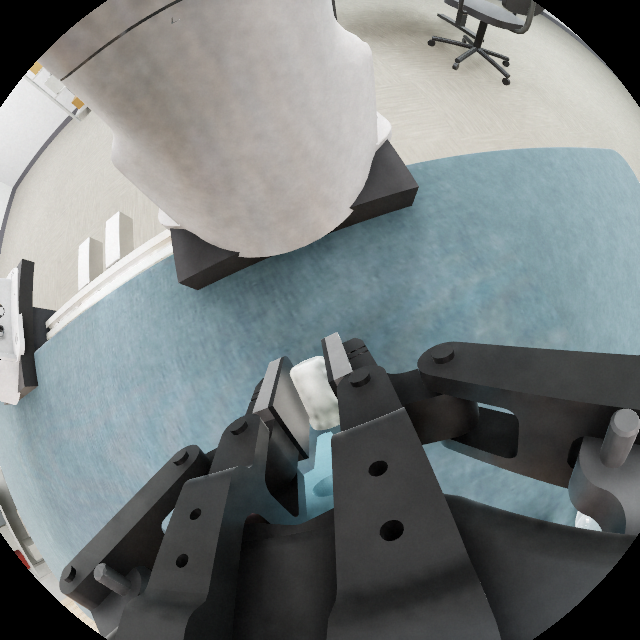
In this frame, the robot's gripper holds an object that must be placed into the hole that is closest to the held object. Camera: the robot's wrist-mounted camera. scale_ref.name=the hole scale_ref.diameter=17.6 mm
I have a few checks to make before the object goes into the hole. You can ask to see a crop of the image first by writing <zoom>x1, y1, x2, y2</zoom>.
<zoom>240, 330, 460, 550</zoom>
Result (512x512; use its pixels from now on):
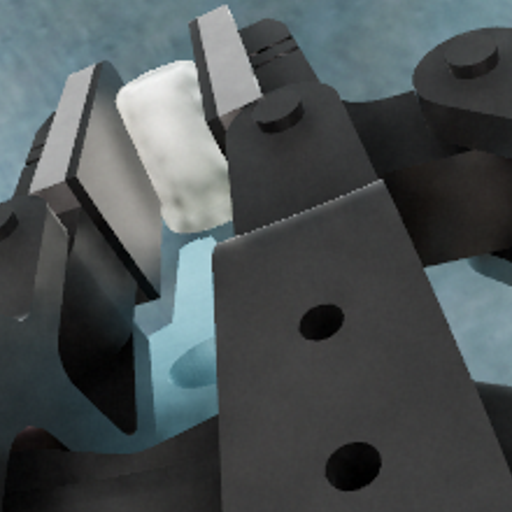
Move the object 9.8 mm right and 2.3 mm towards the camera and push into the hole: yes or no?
No. That move goes the wrong way. Swing the object's back end 10.4° away from the camera, pivoting on its leading end. Move the object 9.8 mm left and 2.3 mm towards the camera. Then slide it straight in.
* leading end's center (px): [214, 205]
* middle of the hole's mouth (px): [218, 356]
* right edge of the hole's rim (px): [268, 334]
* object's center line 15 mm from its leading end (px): [175, 123]
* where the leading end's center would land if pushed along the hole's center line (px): [271, 326]
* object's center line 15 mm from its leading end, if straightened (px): [176, 120]
